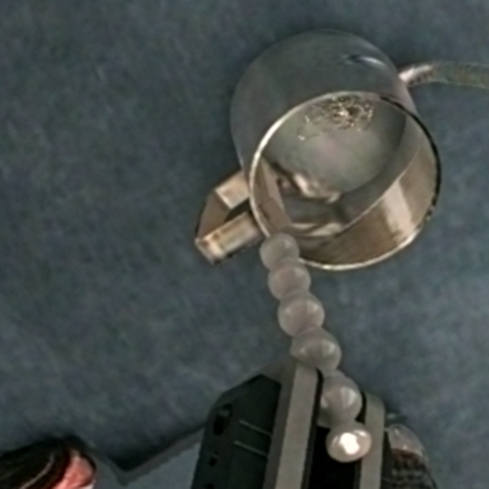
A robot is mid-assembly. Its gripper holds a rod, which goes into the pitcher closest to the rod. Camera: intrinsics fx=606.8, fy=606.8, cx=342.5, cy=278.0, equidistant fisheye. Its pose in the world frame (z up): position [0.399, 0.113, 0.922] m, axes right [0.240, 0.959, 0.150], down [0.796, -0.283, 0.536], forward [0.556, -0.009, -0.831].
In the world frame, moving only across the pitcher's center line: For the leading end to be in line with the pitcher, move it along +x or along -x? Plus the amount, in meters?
-x, 0.0003 m

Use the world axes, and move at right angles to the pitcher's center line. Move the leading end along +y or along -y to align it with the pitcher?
+y

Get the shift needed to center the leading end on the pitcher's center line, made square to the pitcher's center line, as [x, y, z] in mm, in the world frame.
[-0.3, 25.0, 0.0]

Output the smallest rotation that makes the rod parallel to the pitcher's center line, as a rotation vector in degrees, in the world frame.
[6, 1, 0]

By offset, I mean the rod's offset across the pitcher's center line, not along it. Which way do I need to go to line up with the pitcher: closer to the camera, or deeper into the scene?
Closer to the camera.

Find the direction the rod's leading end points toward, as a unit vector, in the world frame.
[0.01, -0.11, -0.99]

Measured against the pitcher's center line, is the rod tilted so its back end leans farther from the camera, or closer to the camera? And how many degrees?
closer, 1.1 degrees

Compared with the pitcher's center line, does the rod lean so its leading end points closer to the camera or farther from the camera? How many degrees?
farther, 1.1 degrees

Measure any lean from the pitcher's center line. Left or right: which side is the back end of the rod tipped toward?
Right

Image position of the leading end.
(278, 249)

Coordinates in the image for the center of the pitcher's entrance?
(347, 185)

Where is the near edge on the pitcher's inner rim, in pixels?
(328, 97)

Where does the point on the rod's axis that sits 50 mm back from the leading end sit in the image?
(316, 352)

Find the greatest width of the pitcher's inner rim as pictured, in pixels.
186 px

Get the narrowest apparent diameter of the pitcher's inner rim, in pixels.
165 px

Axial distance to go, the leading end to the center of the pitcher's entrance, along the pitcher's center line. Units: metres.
0.0267 m

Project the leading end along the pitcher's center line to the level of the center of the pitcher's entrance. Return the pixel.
(273, 208)

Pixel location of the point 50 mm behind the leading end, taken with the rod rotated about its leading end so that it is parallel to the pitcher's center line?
(292, 362)

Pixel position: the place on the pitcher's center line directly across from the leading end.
(361, 223)
